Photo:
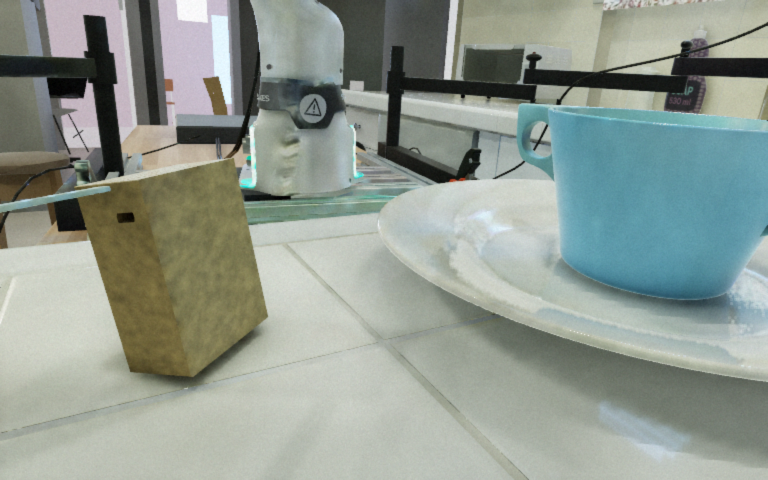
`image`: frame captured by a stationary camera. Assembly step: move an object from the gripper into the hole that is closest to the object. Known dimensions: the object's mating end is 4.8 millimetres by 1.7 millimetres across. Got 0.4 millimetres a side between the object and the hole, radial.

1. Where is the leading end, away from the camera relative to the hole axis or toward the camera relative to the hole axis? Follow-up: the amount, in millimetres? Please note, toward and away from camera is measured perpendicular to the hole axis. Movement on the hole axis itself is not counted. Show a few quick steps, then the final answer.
Leading end at (104, 188), hole at (125, 217)
Gap along the axis ≈ 1.9 mm
Pushed straight in, it lands at (111, 187)
Its miss has a component of 2.7 px away from the camera
Scale that way ≈ 2.94 px/mm
Offset = 2.7 / 2.94 = 0.9 mm
Final answer: 0.9 mm away
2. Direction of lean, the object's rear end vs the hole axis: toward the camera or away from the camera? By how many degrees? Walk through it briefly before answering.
Leading end at (104, 188)
20 mm back along its center line: (22, 206)
If it were straight, that would be at (23, 207)
The difference has a component of 0.4 px away from the camera
At about 3.17 px/mm, that's 0.4 / 3.17 = 0.1 mm
Its rear end leans asin(0.1 / 20) = 0° that way
Final answer: 0 deg
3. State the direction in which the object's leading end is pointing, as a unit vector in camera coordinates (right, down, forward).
[0.34, -0.28, 0.90]
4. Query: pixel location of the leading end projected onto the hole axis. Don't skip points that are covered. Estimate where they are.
(119, 219)
